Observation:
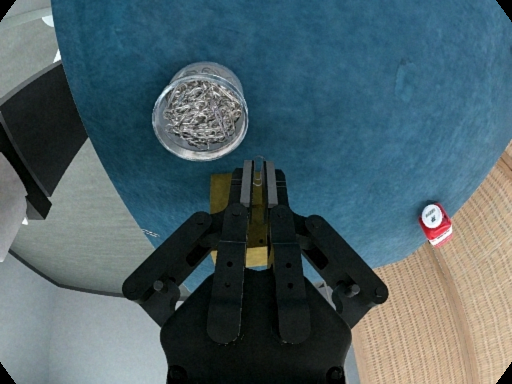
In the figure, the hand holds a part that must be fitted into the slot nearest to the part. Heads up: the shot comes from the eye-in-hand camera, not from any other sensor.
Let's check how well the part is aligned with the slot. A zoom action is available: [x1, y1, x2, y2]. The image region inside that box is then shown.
[210, 120, 310, 220]
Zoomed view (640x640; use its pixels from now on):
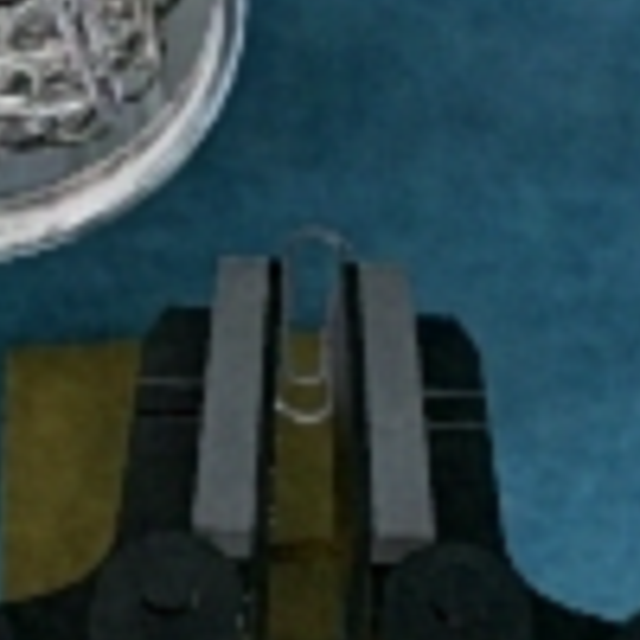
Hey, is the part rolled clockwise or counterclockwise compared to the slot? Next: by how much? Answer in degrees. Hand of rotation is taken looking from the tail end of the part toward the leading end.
Can't tell exactly from this view: probably between 28° clockwise and 5° counterclockwise. I'd look again from closer, or from another side.
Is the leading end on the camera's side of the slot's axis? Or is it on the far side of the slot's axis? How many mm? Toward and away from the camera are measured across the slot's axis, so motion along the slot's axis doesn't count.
0 mm
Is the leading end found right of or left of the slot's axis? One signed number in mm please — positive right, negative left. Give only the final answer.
0
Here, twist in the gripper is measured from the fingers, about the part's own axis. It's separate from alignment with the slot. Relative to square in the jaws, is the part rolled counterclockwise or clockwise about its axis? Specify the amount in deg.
Can't tell exactly from this view: somewhere between 12° clockwise and 21° counterclockwise. I'd look again from closer, or from another side.
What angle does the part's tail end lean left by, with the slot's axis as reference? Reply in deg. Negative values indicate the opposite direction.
0
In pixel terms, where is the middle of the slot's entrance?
(293, 552)
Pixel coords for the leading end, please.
(301, 419)
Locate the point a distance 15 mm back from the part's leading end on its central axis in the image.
(307, 326)
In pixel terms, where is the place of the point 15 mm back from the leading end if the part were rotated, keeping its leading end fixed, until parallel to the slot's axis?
(307, 323)
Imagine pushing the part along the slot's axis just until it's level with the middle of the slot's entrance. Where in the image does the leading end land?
(292, 550)
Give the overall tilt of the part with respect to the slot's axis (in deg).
2
